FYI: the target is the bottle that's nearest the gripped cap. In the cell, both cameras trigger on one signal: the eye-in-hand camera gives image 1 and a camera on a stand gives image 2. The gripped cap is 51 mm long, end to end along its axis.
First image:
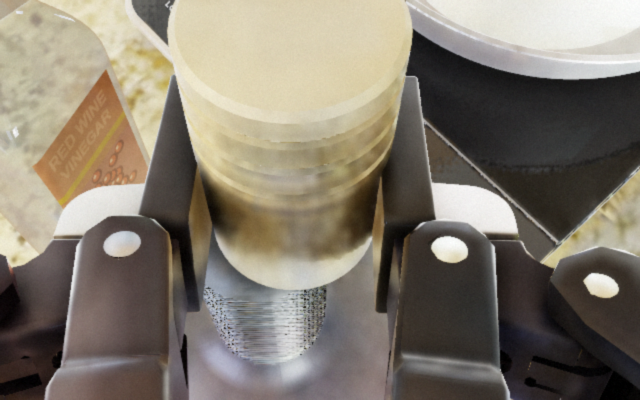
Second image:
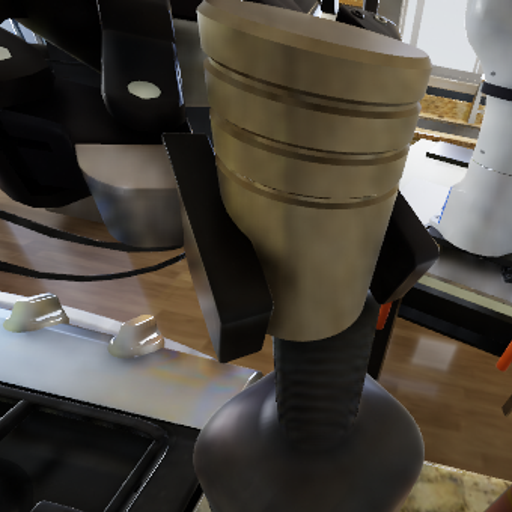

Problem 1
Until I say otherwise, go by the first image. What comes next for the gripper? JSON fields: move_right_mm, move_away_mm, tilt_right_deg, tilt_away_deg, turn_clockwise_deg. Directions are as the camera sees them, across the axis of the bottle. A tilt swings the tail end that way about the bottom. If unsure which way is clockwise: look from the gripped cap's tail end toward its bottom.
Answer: {"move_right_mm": -7.2, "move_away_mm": 0.1, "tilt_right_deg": -1, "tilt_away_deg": -6, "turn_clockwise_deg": 0}
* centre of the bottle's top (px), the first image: [256, 227]
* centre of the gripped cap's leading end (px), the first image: [294, 215]
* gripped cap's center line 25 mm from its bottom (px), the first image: [292, 138]
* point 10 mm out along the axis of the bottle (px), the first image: [253, 205]
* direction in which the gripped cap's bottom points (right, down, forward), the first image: [-0.02, 0.50, 0.86]
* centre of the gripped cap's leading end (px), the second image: [303, 289]
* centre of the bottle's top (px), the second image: [327, 292]
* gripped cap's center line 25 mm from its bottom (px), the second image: [311, 197]
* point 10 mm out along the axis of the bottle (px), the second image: [330, 261]
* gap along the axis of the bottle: 4.1 mm
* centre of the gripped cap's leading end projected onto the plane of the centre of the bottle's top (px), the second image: [303, 302]
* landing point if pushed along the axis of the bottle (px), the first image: [294, 224]
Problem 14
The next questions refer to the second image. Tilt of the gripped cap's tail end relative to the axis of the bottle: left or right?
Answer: right
